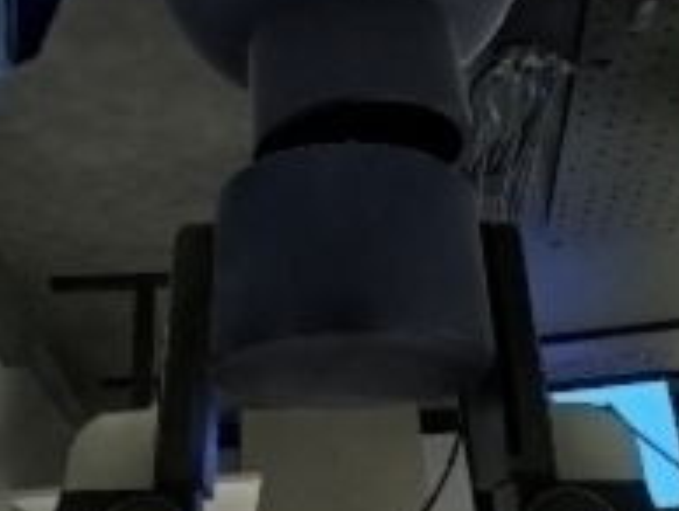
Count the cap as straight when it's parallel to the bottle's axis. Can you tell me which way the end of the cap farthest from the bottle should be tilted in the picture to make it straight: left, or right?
Right

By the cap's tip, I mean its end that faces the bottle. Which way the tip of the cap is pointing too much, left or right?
It points too much to the right.

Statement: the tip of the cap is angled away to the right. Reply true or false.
true

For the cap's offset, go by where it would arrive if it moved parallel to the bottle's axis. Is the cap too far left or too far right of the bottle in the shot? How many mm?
Left, 4.1 mm

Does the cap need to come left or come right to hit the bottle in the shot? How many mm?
Right, 4.1 mm

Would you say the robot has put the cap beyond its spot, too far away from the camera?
Yes

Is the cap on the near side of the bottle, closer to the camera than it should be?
No
